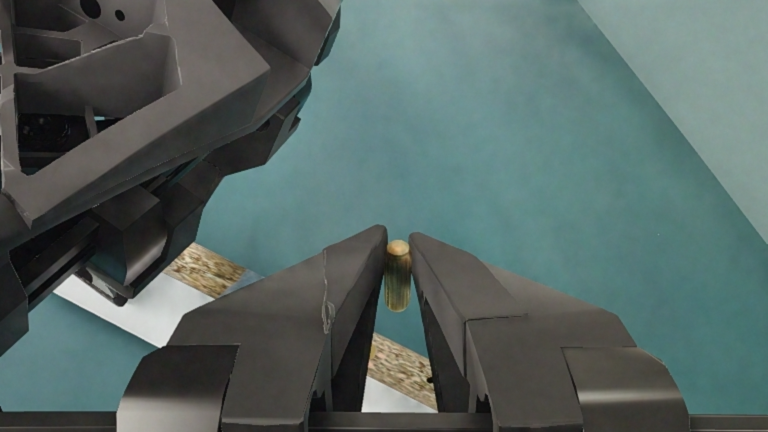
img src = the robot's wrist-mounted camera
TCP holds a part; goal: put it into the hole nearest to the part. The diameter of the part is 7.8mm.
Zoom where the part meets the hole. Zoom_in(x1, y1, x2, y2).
zoom_in(280, 220, 470, 410)
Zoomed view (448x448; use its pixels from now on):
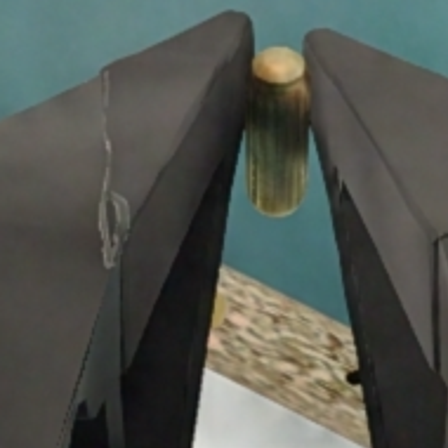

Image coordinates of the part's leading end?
[276, 199]

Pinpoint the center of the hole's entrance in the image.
[196, 305]

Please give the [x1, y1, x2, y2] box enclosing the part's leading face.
[248, 177, 304, 221]

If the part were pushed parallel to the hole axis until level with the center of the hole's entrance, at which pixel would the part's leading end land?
[244, 280]

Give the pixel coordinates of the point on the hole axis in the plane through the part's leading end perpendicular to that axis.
[225, 224]

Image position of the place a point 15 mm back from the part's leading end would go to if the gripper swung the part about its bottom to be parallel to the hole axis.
[303, 128]

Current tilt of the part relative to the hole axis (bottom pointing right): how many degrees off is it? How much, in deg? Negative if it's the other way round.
13

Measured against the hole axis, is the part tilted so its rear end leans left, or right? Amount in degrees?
Left, 13 deg

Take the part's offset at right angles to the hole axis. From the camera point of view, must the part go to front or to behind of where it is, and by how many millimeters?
To front, 6.4 mm

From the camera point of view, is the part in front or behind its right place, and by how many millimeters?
Behind, 6.4 mm
